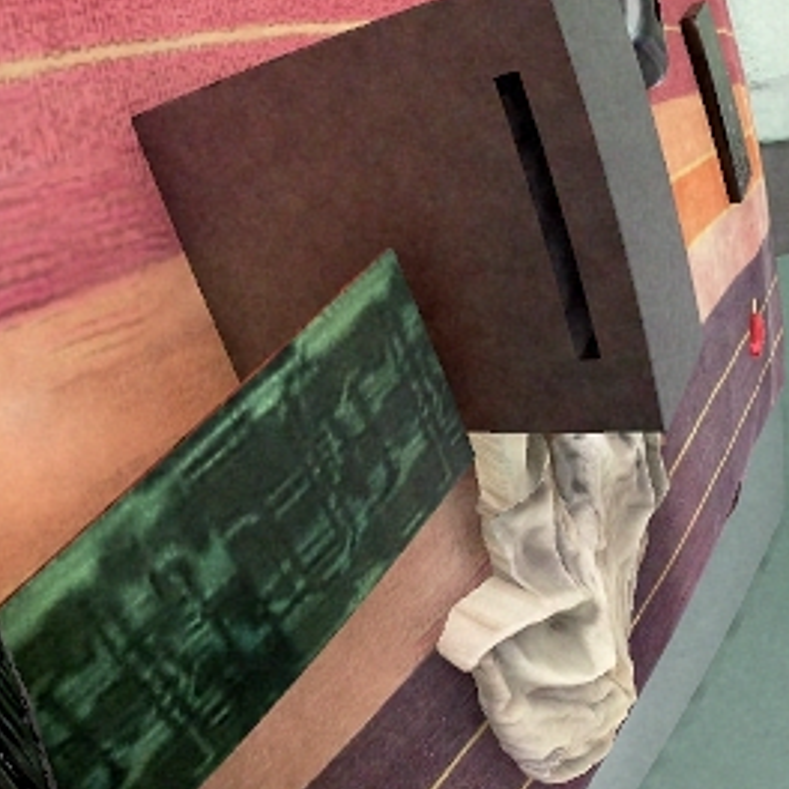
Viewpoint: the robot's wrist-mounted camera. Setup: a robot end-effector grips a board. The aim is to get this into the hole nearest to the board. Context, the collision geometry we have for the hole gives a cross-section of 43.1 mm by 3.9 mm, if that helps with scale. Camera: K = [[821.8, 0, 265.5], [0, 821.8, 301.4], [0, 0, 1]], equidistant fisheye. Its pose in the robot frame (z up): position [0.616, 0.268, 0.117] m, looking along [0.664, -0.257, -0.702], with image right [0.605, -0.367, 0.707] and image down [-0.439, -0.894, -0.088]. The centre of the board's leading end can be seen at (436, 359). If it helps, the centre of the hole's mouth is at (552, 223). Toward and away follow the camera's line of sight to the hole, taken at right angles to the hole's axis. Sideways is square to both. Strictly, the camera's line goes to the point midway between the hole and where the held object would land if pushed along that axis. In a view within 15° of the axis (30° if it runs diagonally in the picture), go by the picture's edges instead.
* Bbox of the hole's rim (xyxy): [492, 70, 601, 360]
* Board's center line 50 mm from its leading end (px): (221, 595)
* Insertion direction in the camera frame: [0.61, -0.44, 0.66]
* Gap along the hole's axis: 5.4 mm
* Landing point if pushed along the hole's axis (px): (451, 342)
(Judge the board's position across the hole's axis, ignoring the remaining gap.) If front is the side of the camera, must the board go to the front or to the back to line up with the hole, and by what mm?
To the front, 28.4 mm.
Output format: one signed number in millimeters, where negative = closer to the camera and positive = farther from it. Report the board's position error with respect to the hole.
28.4
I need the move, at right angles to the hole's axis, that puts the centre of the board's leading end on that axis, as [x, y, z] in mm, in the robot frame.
[0.0, 17.0, 22.8]
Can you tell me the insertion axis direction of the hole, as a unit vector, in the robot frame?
[1.00, 0.00, 0.00]
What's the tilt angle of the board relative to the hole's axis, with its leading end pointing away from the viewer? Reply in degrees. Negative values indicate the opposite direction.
-10
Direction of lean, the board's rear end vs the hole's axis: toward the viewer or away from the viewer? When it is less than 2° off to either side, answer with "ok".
Away
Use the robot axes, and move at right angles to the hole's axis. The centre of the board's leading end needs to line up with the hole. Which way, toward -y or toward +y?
+y
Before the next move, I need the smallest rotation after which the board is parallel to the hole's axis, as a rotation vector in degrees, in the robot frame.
[0, 7, -7]
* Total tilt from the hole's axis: 10°
